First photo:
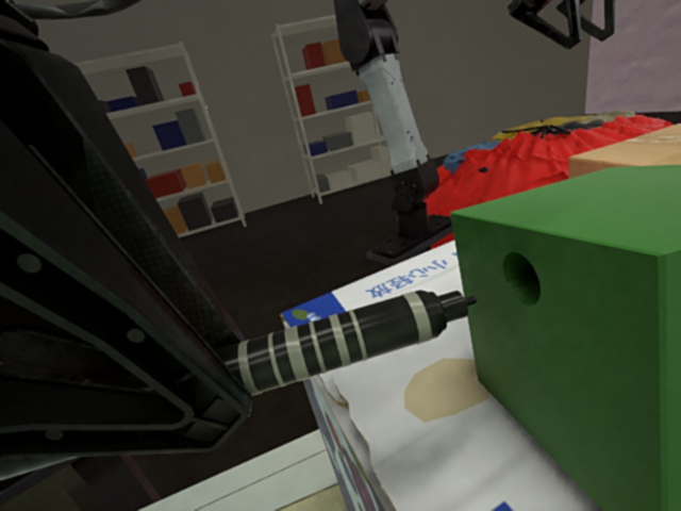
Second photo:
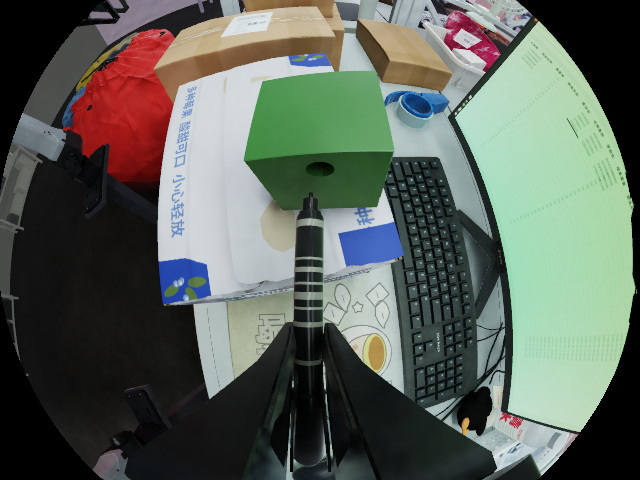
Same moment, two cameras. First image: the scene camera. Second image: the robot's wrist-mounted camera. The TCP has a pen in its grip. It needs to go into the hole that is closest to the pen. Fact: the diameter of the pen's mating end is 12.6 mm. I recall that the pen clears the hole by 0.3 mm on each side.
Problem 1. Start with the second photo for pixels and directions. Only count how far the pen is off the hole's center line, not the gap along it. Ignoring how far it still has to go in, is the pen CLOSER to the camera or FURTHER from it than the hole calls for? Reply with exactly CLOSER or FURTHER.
FURTHER

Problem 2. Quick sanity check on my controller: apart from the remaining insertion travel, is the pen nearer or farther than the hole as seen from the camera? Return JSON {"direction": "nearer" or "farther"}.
{"direction": "farther"}

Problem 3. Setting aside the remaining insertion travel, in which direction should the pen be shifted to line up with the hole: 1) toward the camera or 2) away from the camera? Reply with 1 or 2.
1

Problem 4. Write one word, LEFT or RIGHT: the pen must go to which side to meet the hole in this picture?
RIGHT

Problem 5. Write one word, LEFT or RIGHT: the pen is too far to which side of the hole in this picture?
LEFT
